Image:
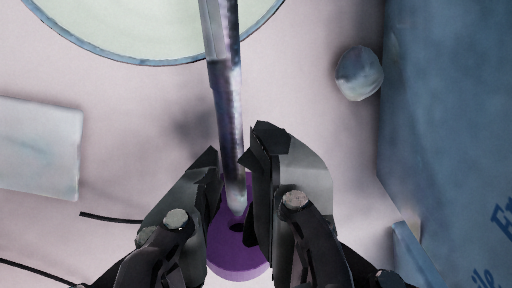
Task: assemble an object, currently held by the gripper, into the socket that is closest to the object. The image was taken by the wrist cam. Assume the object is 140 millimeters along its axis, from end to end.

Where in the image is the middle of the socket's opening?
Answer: (239, 223)

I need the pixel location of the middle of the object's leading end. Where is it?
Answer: (238, 214)

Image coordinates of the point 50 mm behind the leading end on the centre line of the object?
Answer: (232, 151)

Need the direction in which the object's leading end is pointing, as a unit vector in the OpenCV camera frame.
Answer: [0.02, 0.73, 0.68]

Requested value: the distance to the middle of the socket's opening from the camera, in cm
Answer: 19.0 cm

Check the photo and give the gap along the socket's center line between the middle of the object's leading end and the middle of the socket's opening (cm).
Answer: 1.48 cm

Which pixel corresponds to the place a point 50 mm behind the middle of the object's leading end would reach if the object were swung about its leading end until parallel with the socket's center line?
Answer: (237, 172)

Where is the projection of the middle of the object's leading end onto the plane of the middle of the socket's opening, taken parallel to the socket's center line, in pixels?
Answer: (238, 223)

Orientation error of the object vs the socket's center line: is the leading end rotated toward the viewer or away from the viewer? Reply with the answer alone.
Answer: toward

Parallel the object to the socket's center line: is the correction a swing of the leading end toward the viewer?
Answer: no

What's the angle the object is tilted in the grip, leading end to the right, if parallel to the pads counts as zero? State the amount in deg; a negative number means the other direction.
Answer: 0

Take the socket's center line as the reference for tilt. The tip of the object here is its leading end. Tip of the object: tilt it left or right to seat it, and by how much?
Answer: Left by 3°

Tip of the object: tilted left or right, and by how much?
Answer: Right by 3°

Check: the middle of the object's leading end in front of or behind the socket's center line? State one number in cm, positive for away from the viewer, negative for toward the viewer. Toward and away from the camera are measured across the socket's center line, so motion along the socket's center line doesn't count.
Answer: 0.06
